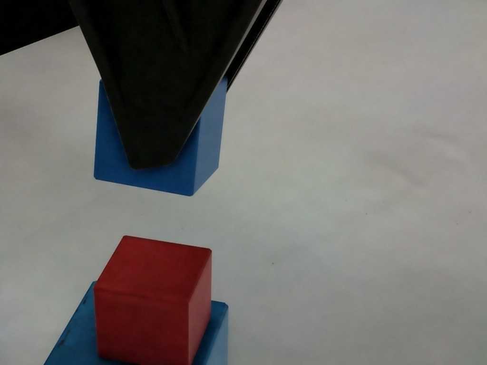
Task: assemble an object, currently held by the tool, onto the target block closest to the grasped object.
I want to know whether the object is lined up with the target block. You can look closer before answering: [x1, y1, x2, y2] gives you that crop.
[0, 115, 250, 365]
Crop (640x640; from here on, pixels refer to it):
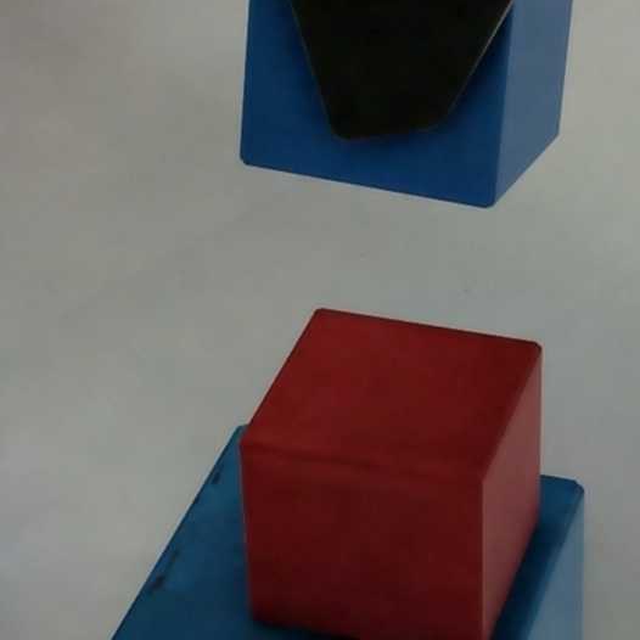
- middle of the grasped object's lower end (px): (404, 151)
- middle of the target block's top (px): (394, 388)
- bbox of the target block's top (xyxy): [234, 303, 545, 482]
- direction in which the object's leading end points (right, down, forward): [-0.11, 0.94, 0.31]
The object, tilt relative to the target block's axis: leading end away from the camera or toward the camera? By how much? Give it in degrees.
13° toward
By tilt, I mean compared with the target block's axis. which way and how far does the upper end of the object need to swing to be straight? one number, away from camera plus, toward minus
-13°
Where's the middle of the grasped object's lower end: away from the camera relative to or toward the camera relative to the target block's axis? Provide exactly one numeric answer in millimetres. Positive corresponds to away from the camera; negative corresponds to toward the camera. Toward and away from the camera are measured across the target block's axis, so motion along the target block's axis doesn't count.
0
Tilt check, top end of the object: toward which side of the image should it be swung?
Left
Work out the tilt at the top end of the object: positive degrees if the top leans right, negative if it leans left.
+6°
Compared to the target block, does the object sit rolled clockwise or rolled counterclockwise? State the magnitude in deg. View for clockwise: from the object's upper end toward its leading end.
1° clockwise
